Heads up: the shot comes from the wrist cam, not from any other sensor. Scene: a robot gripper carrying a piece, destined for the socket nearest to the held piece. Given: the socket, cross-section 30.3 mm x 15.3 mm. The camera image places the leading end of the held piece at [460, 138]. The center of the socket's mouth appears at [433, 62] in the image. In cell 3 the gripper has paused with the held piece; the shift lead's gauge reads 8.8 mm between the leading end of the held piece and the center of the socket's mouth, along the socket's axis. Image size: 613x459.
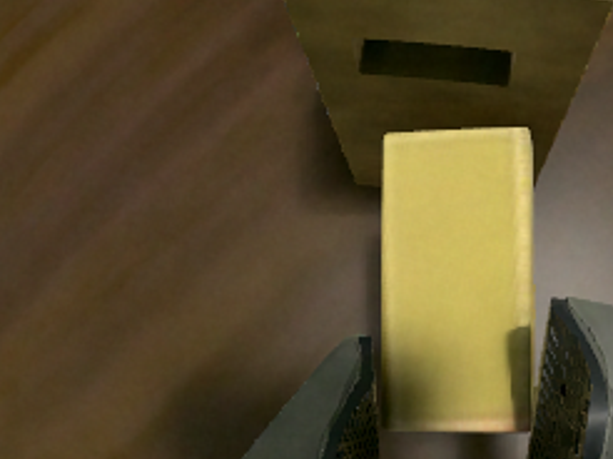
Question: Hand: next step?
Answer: Tilt the piece's back end 6 deg left and 4 deg towards the camera, pivoting on its leading end. Roll it 10 deg clockwise, as seen from its back end. Shift the piece 7.1 mm left and 16.4 mm towards the camera. Then push it straight in.
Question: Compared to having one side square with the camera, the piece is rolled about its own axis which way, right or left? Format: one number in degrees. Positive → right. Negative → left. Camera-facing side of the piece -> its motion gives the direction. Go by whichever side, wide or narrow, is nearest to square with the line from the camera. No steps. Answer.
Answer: -9
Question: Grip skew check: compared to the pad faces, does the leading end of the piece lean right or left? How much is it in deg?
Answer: Left, 2 deg
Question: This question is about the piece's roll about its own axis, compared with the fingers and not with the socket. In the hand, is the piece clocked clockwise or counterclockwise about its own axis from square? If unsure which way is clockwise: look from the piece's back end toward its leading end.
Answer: Counterclockwise
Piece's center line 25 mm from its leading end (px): [460, 256]
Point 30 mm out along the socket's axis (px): [414, 212]
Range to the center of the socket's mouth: 13.5 cm
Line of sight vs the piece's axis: 73 deg
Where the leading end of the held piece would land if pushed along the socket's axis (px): [464, 100]
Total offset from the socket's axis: 17.9 mm
